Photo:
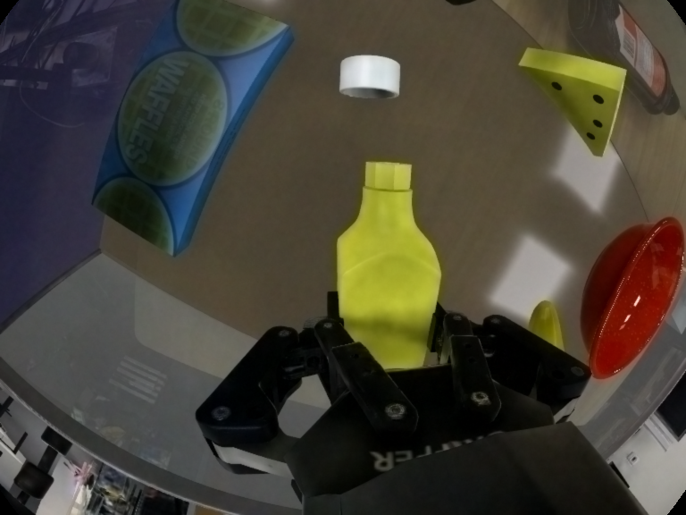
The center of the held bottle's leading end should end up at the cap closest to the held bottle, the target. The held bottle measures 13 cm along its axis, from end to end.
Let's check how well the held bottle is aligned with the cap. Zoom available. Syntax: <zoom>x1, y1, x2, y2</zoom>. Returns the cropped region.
<zoom>240, 0, 580, 340</zoom>
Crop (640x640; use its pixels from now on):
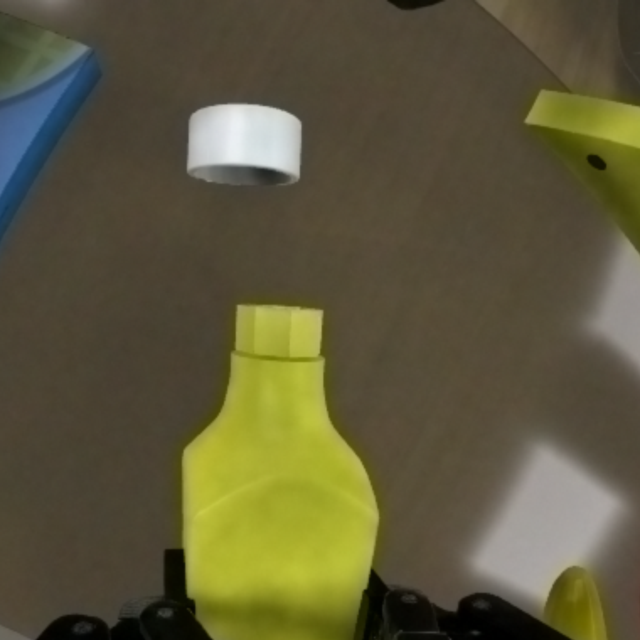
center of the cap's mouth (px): (243, 175)
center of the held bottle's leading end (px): (280, 306)
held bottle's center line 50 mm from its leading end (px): (269, 493)
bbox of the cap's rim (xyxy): [194, 165, 292, 184]
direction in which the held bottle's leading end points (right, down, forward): [0.02, -0.93, -0.37]
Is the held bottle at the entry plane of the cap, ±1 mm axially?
no
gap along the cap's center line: 32.0 mm
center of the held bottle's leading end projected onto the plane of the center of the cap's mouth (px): (286, 180)
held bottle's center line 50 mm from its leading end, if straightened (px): (267, 493)
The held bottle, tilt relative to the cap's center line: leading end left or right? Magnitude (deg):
left, 1 deg
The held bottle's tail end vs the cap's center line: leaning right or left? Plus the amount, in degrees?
right, 1 deg
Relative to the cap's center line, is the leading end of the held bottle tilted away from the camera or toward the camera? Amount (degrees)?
0 deg
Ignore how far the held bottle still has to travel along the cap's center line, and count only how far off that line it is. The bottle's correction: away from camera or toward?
Toward the camera.
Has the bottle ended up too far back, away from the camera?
Yes
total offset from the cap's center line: 11.1 mm
